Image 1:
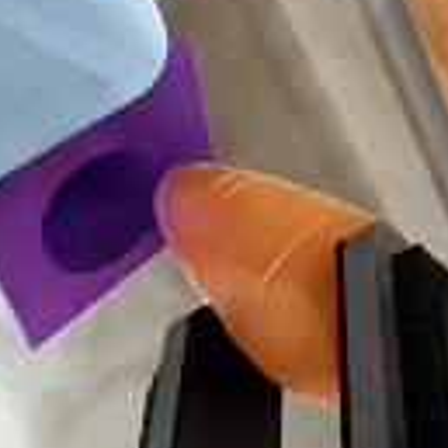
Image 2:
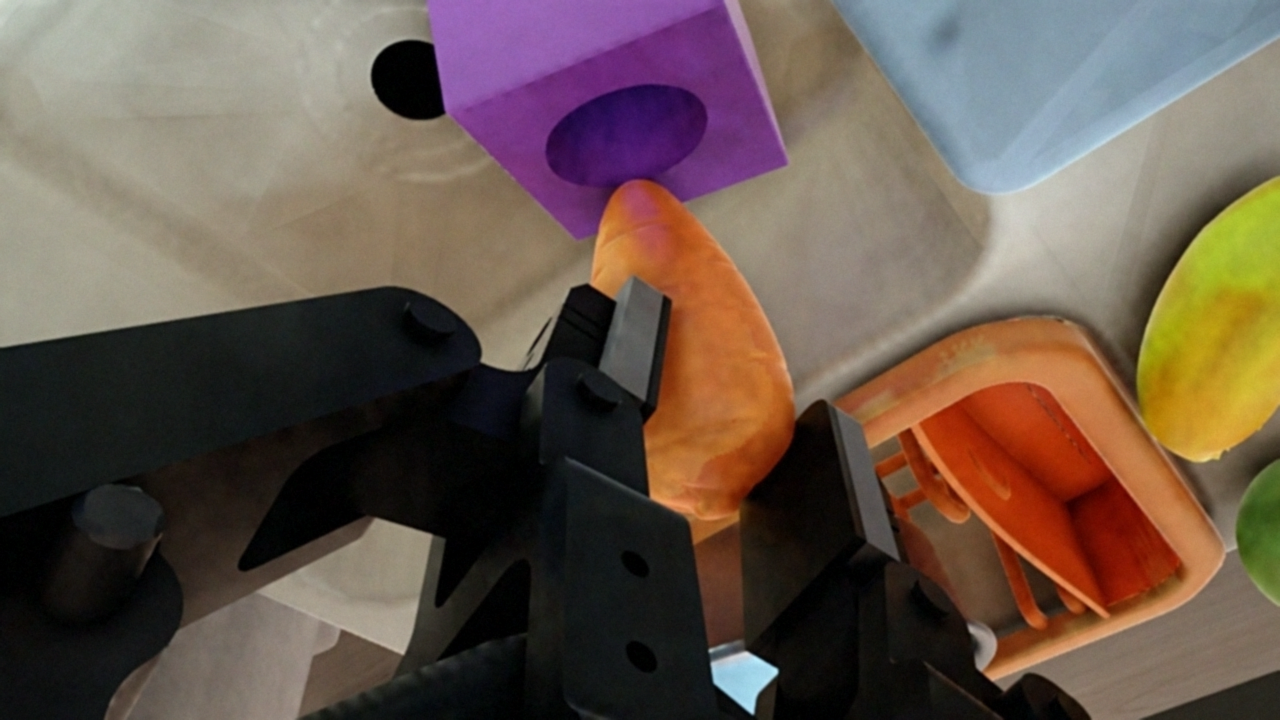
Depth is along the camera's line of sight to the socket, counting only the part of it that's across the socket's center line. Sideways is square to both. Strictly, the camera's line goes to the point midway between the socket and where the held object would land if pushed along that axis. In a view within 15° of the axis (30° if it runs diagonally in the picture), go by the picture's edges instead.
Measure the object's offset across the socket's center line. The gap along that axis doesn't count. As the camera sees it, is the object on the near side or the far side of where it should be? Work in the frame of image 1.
the far side
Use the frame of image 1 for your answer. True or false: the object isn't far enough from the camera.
False
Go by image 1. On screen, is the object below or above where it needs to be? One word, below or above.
above
